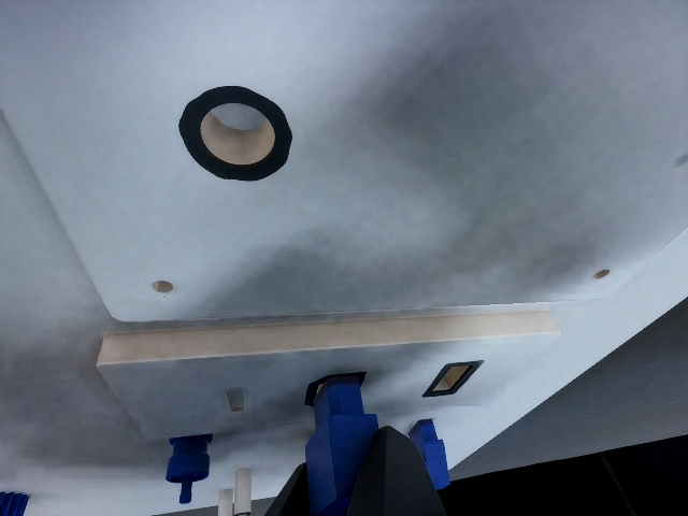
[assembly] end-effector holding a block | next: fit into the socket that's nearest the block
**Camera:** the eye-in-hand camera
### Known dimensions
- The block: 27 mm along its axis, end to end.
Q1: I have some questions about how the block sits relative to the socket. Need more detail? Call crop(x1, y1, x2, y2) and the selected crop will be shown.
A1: crop(230, 286, 460, 516)
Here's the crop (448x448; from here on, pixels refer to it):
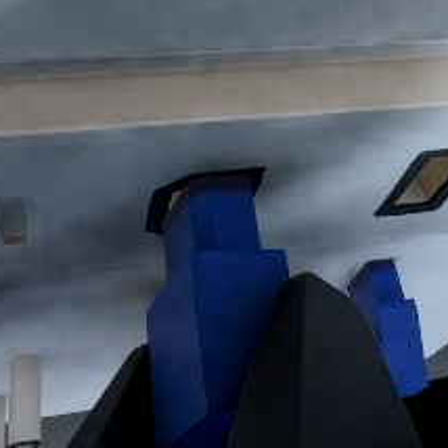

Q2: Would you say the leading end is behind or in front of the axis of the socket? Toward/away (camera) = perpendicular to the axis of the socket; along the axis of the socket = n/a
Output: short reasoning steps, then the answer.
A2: Leading end at (201, 203), socket at (201, 207)
Gap along the axis ≈ 3.0 mm
Pushed straight in, it lands at (198, 182)
Its miss has a component of 24.6 px toward the viewer
Scale that way ≈ 2.78 px/mm
Offset = 24.6 / 2.78 = 8.8 mm
Answer: In front

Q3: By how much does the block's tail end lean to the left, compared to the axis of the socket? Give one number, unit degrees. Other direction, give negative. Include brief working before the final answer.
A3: Leading end at (201, 203)
20 mm back along its center line: (222, 365)
If it were straight, that would be at (225, 366)
The difference has a component of 3.3 px to the left
At about 8.43 px/mm, that's 3.3 / 8.43 = 0.4 mm
Its tail end leans asin(0.4 / 20) = 1° that way, so its leading end points to the right
Answer: 1
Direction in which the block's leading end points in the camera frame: [-0.14, -0.73, 0.67]
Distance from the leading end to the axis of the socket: 8.8 mm
